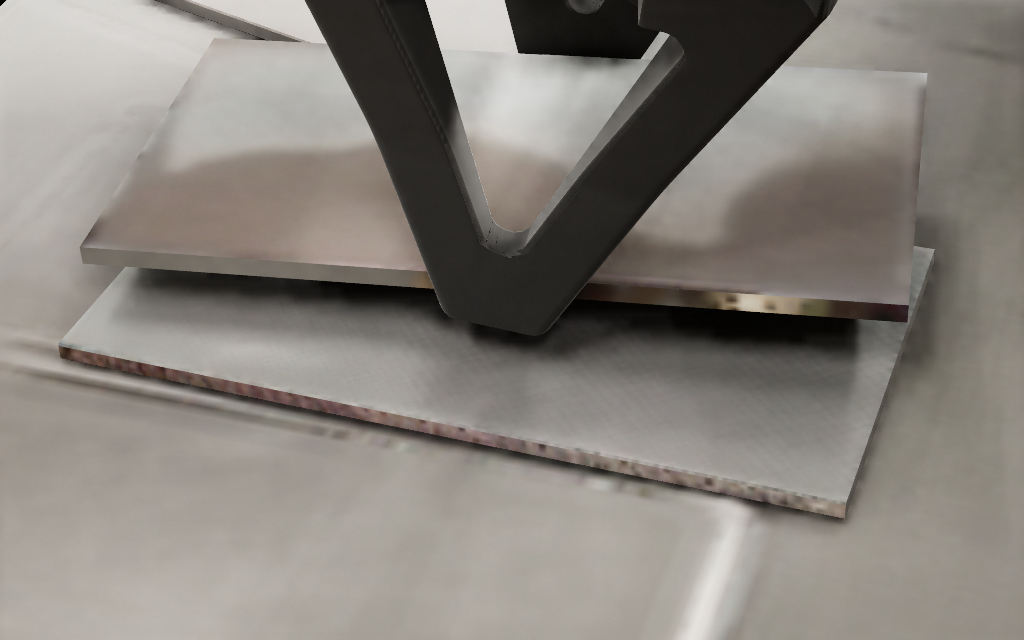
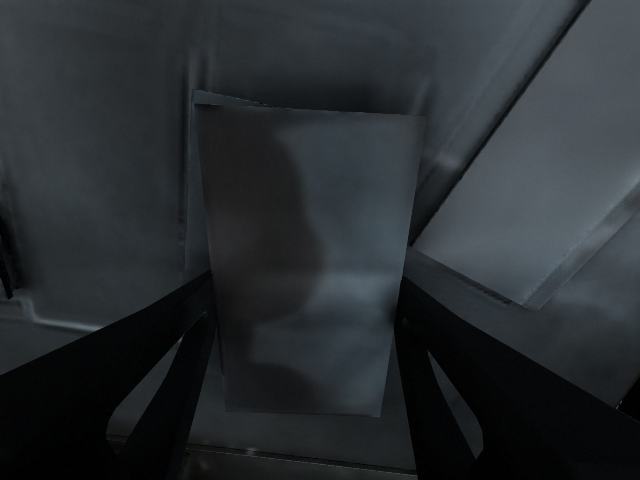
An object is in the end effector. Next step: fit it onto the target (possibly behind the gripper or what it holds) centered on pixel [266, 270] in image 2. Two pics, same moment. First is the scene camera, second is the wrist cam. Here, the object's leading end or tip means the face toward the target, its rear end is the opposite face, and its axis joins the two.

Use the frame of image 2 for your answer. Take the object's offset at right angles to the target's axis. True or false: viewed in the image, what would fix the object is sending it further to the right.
False

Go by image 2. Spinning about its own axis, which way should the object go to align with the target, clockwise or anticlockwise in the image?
It should go clockwise.

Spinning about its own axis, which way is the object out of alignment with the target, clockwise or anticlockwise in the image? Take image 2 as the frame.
It's out anticlockwise.

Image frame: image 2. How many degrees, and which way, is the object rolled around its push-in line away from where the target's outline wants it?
9° counterclockwise.
